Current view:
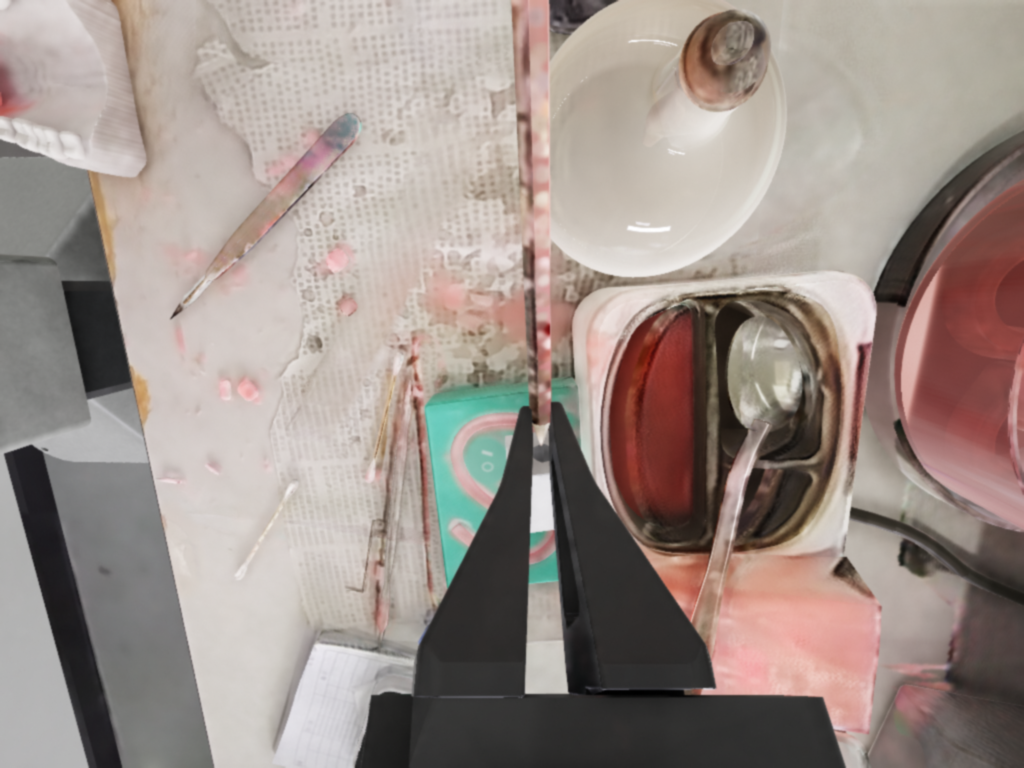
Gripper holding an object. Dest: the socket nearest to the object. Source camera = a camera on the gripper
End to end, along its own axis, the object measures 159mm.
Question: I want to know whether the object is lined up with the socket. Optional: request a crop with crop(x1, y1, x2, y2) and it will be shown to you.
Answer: crop(480, 380, 680, 580)
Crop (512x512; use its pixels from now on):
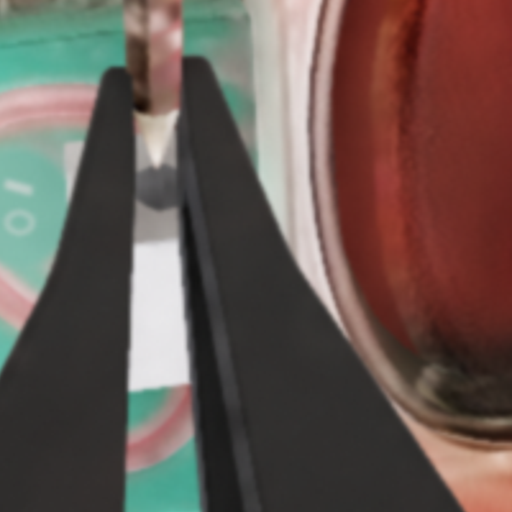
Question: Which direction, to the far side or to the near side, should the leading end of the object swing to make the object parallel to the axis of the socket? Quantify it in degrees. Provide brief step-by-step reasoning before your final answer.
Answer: If it were straight, the object would be seen about 40° from end-on
It's seen about 46° from end-on
Its tail end leans 46 - 40 = 6° to the far side, so its leading end points to the near side
So: 6 deg to the far side
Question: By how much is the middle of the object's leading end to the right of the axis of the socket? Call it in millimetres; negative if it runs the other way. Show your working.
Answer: Leading end at (157, 166), socket at (161, 187)
Gap along the axis ≈ 16.8 mm
Pushed straight in, it lands at (156, 244)
Its miss has a component of 4.3 px left
Scale that way ≈ 6.97 px/mm
Offset = 4.3 / 6.97 = 0.6 mm
So: -0.6
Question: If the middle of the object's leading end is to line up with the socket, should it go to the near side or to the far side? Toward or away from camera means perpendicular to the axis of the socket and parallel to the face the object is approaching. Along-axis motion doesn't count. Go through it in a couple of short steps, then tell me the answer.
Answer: Leading end at (157, 166), socket at (161, 187)
Gap along the axis ≈ 16.8 mm
Pushed straight in, it lands at (156, 244)
Its miss has a component of 57.8 px to the near side
Scale that way ≈ 5.57 px/mm
Offset = 57.8 / 5.57 = 10.4 mm
So: far side
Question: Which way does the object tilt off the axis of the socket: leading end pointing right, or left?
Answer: right
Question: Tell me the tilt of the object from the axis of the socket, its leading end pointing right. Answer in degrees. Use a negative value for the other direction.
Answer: 2
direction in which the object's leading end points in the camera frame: [0.06, 0.81, 0.59]
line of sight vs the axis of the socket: 39 deg
